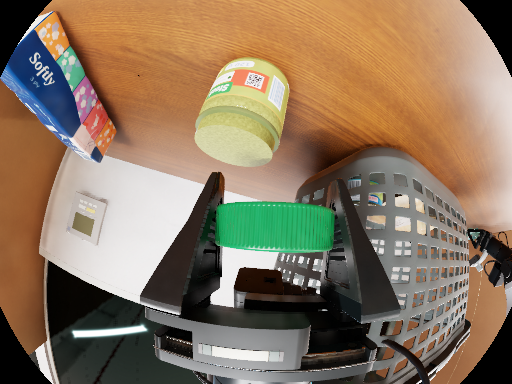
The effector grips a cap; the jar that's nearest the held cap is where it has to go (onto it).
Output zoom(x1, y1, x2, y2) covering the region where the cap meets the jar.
zoom(110, 50, 410, 350)
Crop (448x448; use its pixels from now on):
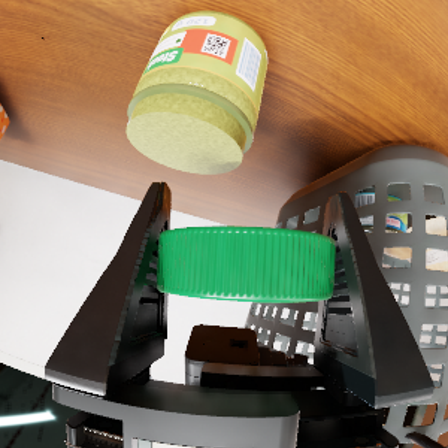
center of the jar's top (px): (182, 148)
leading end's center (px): (247, 241)
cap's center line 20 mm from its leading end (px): (244, 294)
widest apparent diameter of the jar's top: 120 px
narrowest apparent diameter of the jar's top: 55 px
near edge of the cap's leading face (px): (271, 227)
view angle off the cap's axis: 83 deg
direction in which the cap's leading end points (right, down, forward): [0.06, -0.97, 0.22]
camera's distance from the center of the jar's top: 14.2 cm
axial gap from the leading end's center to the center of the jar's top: 42.0 mm
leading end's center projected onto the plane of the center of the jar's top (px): (263, 146)
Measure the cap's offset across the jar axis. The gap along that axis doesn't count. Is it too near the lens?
Yes
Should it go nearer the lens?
No
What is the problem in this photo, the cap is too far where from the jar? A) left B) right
B
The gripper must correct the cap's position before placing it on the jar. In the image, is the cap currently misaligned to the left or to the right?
To the right
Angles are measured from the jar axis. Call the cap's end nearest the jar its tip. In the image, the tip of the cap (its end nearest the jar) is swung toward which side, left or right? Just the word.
left
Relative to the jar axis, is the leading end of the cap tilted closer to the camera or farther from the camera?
closer
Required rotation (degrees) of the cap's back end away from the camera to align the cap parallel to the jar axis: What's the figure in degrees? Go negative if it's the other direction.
-3
